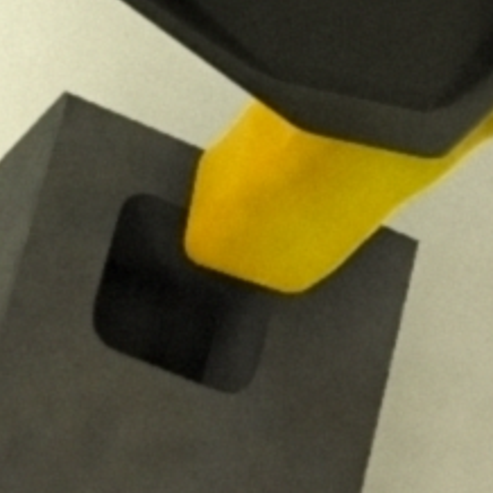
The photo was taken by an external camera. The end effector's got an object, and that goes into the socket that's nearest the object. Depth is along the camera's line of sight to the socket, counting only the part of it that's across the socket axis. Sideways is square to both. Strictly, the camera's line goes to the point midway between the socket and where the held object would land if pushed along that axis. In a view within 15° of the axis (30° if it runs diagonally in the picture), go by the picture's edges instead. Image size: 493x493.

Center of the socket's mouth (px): [187, 293]
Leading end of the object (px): [241, 229]
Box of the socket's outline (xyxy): [84, 182, 287, 405]
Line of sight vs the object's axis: 33 deg
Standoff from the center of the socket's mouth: 7 mm
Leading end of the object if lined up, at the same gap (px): [220, 265]
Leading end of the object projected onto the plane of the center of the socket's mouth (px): [207, 258]
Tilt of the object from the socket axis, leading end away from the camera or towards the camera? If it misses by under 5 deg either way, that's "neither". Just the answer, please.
neither
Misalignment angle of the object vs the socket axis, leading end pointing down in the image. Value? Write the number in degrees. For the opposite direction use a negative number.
-1
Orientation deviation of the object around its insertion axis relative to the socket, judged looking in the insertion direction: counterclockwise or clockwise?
counterclockwise
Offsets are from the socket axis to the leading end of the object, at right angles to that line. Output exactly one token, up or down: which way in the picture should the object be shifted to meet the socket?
down
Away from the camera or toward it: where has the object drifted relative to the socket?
Away from it
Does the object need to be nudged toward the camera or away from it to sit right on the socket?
Toward it
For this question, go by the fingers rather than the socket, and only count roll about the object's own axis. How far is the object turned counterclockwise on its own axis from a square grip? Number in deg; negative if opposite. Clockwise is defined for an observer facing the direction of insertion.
-2
